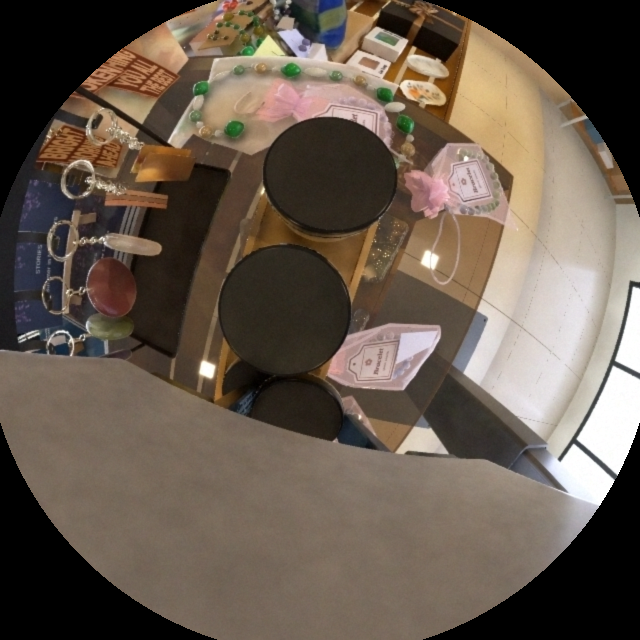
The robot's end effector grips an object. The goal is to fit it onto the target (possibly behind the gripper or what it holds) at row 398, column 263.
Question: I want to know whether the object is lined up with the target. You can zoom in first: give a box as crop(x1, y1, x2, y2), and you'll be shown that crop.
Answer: crop(160, 250, 410, 500)
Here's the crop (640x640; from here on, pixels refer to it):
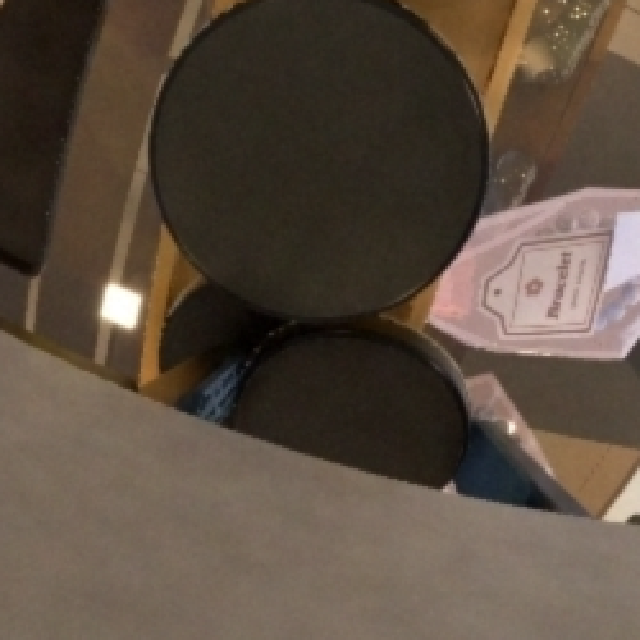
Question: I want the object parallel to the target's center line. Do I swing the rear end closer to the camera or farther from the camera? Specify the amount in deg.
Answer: 1° farther
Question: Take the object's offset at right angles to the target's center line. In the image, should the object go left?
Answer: Yes
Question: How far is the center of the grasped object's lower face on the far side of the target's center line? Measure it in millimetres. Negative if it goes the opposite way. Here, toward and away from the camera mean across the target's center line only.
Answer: 3.8
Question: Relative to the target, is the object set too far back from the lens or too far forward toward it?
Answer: Too far back from the lens, 3.8 mm.
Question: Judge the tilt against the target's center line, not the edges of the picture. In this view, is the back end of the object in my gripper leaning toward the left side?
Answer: Yes
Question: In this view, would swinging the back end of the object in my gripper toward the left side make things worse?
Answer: Yes
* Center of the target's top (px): [264, 379]
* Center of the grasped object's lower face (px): [352, 415]
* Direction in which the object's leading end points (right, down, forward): [0.01, -0.20, 0.98]
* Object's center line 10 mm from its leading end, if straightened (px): [351, 437]
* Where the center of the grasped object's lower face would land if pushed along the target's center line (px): [353, 407]
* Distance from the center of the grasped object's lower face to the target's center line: 26.8 mm
